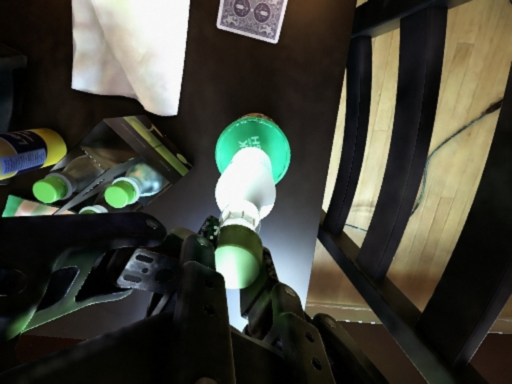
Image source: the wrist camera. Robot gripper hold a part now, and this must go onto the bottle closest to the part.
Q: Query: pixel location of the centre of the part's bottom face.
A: [236, 246]
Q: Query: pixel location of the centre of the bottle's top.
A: [237, 235]
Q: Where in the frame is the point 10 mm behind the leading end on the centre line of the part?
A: [233, 259]
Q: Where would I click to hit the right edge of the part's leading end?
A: [262, 251]
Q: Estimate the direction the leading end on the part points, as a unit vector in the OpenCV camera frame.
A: [0.05, -0.42, 0.91]
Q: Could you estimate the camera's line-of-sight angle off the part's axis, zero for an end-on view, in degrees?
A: 37
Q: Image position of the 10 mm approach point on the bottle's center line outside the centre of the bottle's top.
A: [235, 245]
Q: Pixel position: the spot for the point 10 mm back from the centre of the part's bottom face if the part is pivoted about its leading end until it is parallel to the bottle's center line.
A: [233, 258]
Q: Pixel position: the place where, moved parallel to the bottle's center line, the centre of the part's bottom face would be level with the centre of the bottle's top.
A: [238, 236]
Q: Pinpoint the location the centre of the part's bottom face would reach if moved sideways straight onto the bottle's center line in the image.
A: [235, 246]
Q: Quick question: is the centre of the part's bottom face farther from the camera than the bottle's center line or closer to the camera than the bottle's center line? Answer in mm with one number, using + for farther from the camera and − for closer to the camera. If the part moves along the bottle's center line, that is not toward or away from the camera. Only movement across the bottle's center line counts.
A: 0
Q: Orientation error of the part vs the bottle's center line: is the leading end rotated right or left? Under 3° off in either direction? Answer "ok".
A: ok
